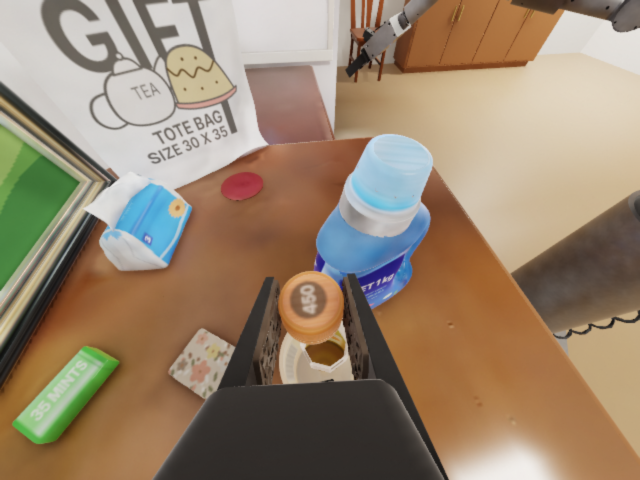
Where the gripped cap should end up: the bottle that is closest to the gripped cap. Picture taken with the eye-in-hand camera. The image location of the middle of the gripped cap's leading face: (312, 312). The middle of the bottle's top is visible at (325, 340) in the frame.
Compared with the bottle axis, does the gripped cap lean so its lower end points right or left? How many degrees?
0°
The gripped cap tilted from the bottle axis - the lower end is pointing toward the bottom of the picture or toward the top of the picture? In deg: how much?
Down, 1°
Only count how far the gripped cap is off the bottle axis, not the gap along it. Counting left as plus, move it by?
-7 mm
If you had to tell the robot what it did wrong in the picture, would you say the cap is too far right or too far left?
I'd say it's too far left.
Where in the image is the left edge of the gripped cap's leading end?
(282, 312)
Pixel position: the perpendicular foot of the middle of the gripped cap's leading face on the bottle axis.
(325, 338)
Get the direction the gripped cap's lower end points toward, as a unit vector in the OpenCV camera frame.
[0.01, 0.59, 0.80]
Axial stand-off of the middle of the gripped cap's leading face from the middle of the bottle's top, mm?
Can't tell exactly when looking along the axis: about 2 to 16 mm. A look from the side would settle it.
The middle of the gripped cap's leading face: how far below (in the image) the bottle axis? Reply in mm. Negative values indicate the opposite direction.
-13
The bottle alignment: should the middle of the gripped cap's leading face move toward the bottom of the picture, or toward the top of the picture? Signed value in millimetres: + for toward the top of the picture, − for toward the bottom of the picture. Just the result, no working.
-13
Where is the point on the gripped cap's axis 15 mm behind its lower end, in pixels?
(311, 301)
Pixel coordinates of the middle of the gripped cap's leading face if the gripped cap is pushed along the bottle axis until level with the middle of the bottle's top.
(312, 314)
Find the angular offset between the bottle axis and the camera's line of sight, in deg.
11°
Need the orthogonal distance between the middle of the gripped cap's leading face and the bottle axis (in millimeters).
15 mm
